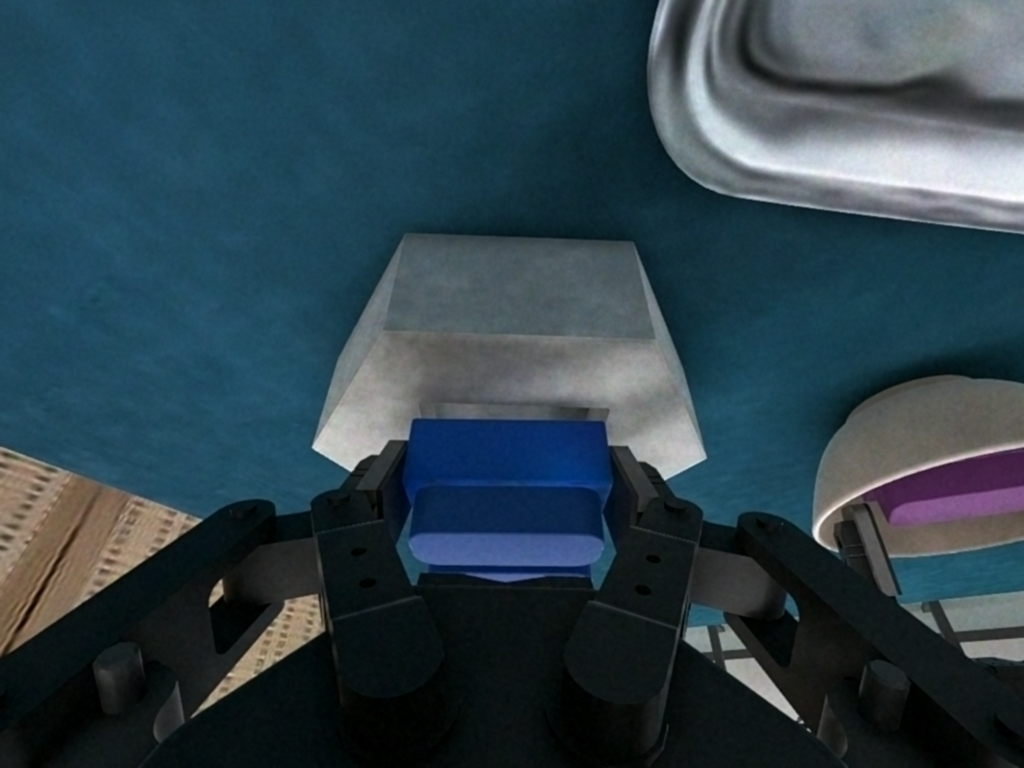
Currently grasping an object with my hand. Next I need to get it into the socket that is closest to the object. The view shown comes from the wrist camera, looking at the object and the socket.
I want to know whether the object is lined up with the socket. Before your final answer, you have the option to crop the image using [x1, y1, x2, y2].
[310, 280, 720, 690]
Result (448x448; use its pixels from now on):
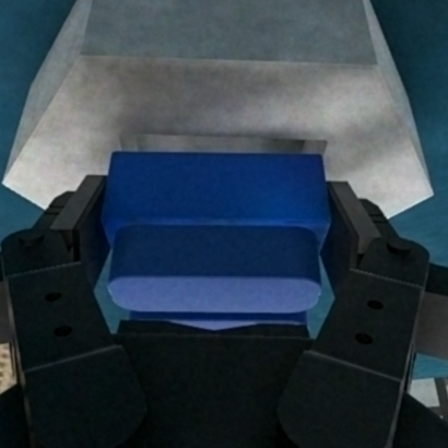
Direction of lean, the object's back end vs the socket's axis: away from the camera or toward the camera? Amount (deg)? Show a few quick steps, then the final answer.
Leading end at (217, 203)
30 mm back along its center line: (215, 294)
If it were straight, that would be at (216, 294)
The difference has a component of 0.7 px toward the camera
At about 1.17 px/mm, that's 0.7 / 1.17 = 0.6 mm
Its back end leans asin(0.6 / 30) = 1° that way, so its leading end points away from the camera
Answer: Toward, 1 deg
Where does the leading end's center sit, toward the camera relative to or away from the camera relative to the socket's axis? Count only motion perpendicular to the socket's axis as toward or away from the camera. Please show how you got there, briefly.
Leading end at (217, 203), socket at (220, 190)
Gap along the axis ≈ 8.6 mm
Pushed straight in, it lands at (217, 181)
Its miss has a component of 9.3 px toward the camera
Scale that way ≈ 1.47 px/mm
Offset = 9.3 / 1.47 = 6.3 mm
Answer: Toward
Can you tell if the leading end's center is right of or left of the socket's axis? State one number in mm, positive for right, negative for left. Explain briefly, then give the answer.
Leading end at (217, 203), socket at (220, 190)
Gap along the axis ≈ 8.6 mm
Pushed straight in, it lands at (217, 181)
Its miss has a component of 2.6 px left
Scale that way ≈ 2.9 px/mm
Offset = 2.6 / 2.9 = 0.9 mm
Answer: -0.9
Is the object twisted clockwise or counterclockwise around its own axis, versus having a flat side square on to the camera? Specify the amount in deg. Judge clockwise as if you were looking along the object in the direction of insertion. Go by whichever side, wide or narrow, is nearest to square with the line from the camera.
Counterclockwise, 1 deg
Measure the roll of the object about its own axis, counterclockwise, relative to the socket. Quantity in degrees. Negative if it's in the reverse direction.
2
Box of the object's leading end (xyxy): [111, 148, 323, 246]
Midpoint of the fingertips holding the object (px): (216, 211)
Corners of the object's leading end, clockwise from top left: (111, 148), (323, 151), (298, 246), (137, 243)
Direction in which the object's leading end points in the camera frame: [0.01, -0.78, 0.63]
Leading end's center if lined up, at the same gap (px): (219, 212)
